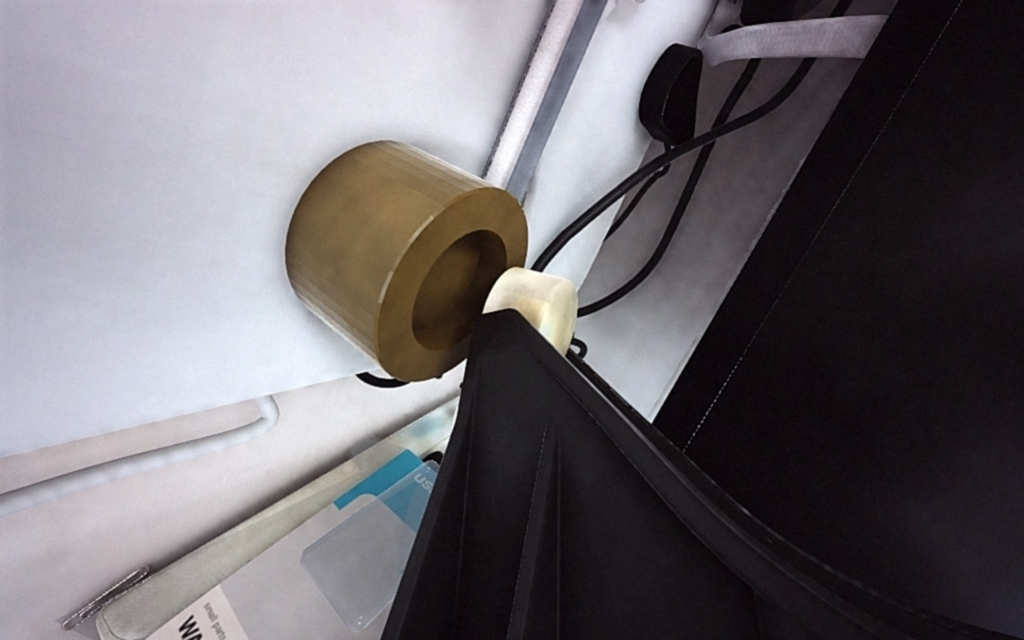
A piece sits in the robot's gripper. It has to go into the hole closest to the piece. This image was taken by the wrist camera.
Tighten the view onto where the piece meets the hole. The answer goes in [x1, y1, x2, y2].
[350, 180, 580, 410]
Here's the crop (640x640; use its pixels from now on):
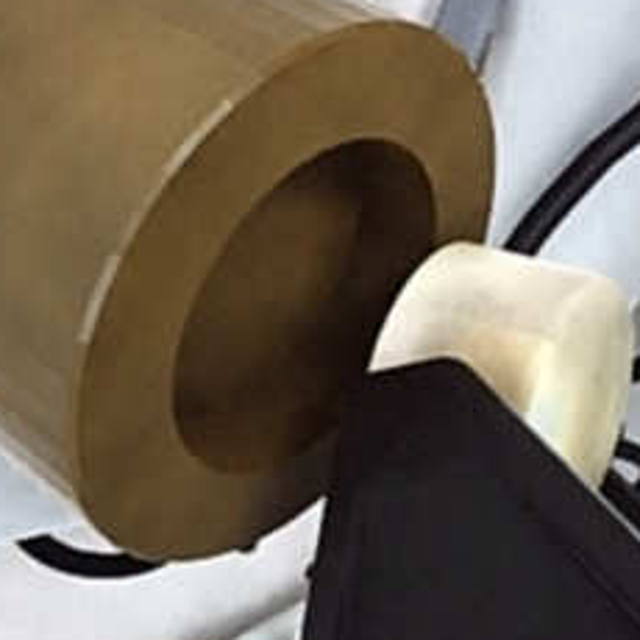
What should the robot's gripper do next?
Swing the piece's rear end 14° down in the image, pivoting on its leading end. Move the piece 18.0 mm closer to the camera. Then push it straight in.
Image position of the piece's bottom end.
x=432, y=382
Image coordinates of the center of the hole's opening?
x=315, y=313
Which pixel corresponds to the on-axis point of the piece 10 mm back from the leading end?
x=518, y=408
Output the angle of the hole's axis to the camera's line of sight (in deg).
58
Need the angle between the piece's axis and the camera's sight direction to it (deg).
65
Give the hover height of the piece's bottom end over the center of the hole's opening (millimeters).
5.4
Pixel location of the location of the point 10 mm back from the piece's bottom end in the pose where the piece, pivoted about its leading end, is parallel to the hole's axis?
x=508, y=430
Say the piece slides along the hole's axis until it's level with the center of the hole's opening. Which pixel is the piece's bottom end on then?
x=393, y=358
